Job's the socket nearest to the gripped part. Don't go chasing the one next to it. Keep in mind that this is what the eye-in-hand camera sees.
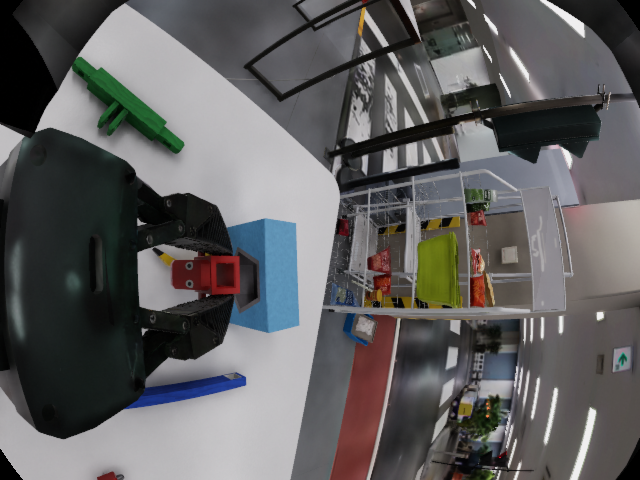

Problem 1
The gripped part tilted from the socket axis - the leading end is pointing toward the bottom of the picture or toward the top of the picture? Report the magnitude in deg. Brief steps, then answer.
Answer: Leading end at (229, 274)
30 mm back along its center line: (194, 274)
If it were straight, that would be at (195, 275)
The difference has a component of 0.4 px toward the top of the picture
At about 1.36 px/mm, that's 0.4 / 1.36 = 0.3 mm
Its back end leans asin(0.3 / 30) = 1° that way, so its leading end points toward the bottom of the picture
Answer: 1° down
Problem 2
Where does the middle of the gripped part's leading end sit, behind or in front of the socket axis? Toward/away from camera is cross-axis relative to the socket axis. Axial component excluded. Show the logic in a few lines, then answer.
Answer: Leading end at (229, 274), socket at (245, 280)
Gap along the axis ≈ 23.7 mm
Pushed straight in, it lands at (252, 273)
Its miss has a component of 7.4 px toward the viewer
Scale that way ≈ 0.67 px/mm
Offset = 7.4 / 0.67 = 11.0 mm
Answer: in front
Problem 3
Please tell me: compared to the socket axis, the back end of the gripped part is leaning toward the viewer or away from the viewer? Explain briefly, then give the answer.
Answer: If it were straight, the gripped part would be seen about 58° from end-on
It's seen about 61° from end-on
Its back end leans 61 - 58 = 3° away from the viewer, so its leading end points toward the viewer
Answer: away
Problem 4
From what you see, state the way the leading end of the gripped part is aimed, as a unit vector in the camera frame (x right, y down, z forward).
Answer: [0.66, 0.06, 0.75]
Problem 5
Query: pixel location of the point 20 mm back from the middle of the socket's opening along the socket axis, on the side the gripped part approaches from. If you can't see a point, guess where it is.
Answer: (226, 281)
